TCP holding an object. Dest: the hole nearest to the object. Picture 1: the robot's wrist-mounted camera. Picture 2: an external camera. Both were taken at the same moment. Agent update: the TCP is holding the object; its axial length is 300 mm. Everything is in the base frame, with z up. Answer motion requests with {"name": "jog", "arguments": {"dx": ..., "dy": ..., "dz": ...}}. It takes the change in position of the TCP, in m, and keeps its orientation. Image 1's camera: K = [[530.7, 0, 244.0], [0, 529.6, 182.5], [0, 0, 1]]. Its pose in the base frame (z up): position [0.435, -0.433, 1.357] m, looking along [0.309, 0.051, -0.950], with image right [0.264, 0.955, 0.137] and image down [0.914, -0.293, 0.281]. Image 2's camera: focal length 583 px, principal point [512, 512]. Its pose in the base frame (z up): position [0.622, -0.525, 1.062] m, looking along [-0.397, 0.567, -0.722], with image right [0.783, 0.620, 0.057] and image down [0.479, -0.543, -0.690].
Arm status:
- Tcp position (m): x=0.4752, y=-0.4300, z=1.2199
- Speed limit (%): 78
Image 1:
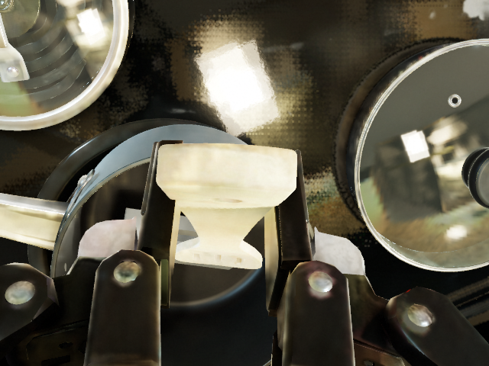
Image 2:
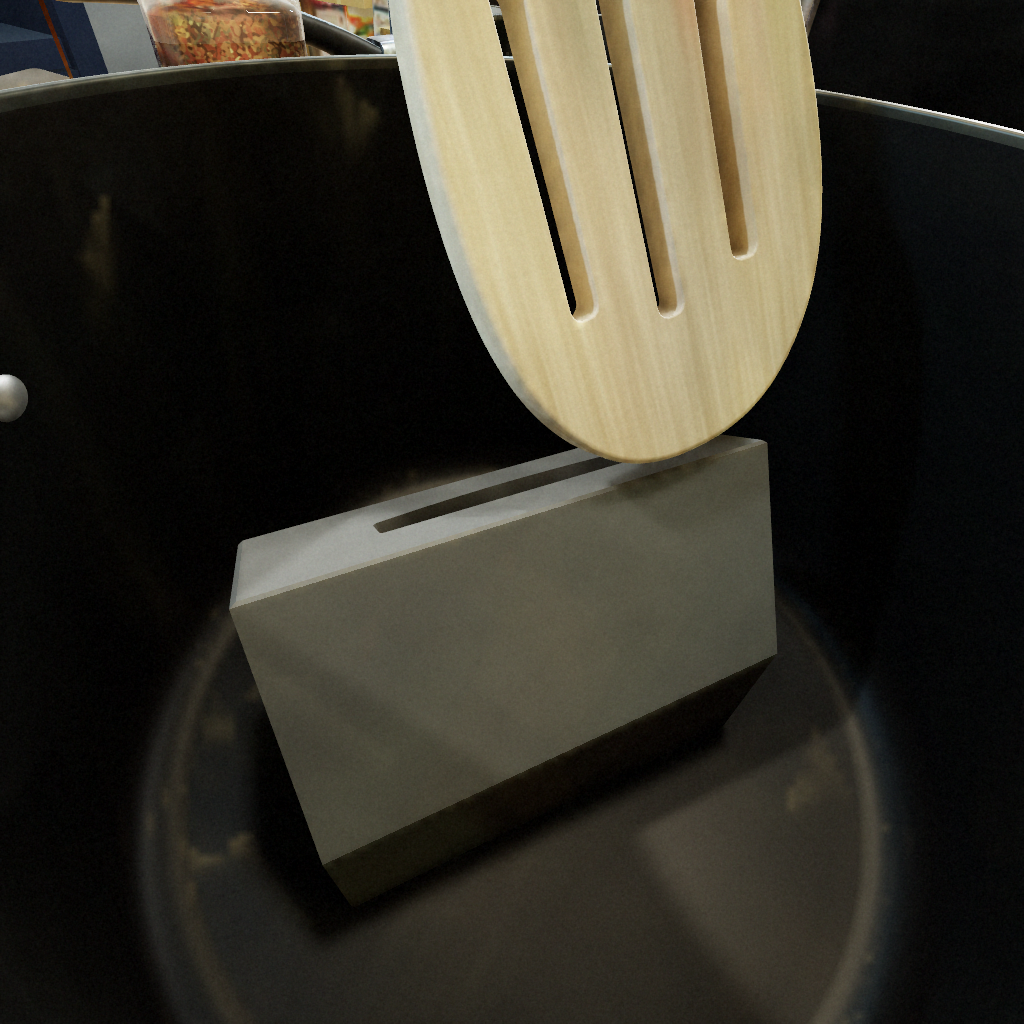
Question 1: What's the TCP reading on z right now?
1.2199 m
